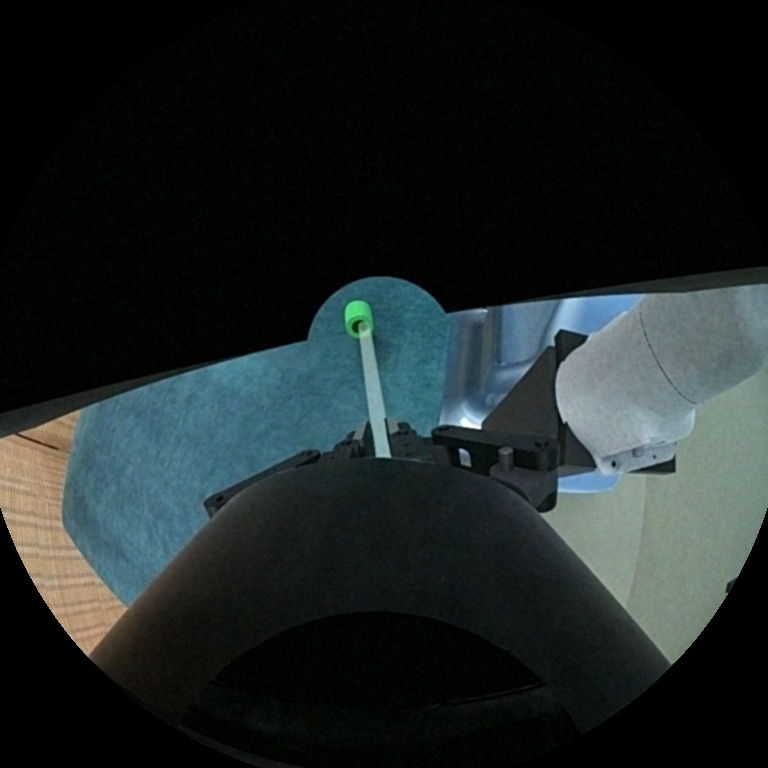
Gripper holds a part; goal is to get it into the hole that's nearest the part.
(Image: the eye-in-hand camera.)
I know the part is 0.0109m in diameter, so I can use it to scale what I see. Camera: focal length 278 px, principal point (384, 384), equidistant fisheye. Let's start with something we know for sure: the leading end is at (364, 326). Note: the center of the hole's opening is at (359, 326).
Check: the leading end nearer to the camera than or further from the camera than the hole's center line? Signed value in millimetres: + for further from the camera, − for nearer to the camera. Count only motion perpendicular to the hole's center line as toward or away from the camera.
-8.0
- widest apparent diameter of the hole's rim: 16 px
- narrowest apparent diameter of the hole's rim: 13 px
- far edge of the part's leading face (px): (364, 330)
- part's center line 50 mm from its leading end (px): (369, 359)
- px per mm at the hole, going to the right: 1.0
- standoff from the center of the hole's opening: 12.1 mm
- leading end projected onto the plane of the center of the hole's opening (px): (363, 319)
